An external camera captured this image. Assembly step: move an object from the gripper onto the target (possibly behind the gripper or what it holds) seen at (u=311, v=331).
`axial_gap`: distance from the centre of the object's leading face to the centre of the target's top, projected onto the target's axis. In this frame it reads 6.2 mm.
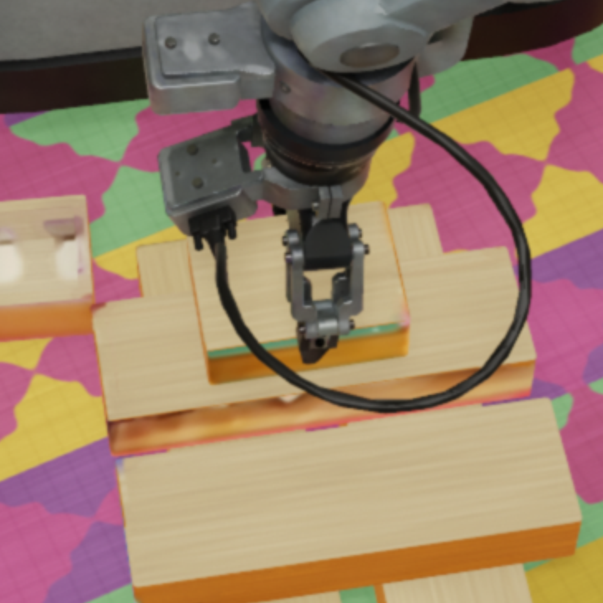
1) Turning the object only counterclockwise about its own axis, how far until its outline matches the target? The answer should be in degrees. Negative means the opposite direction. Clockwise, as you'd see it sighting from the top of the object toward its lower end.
0
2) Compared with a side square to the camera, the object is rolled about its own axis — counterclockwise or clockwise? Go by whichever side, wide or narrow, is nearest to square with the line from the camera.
counterclockwise
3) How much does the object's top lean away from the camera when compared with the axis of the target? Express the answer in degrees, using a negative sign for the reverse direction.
-3
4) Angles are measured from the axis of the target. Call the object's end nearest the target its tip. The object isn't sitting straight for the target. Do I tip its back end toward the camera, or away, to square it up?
Away
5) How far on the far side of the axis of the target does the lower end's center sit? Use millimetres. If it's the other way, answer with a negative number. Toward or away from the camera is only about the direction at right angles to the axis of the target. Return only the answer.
9.7
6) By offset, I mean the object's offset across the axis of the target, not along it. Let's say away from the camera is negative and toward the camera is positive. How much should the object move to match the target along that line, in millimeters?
+9.7 mm
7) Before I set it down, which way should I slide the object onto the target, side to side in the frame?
Right
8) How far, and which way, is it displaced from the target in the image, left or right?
7.7 mm left
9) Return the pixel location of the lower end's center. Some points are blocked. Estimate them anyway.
[297, 310]
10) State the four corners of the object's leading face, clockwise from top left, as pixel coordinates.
[188, 266], [383, 237], [409, 356], [209, 386]
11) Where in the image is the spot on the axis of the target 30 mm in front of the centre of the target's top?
[311, 301]
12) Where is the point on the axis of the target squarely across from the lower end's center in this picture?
[311, 325]
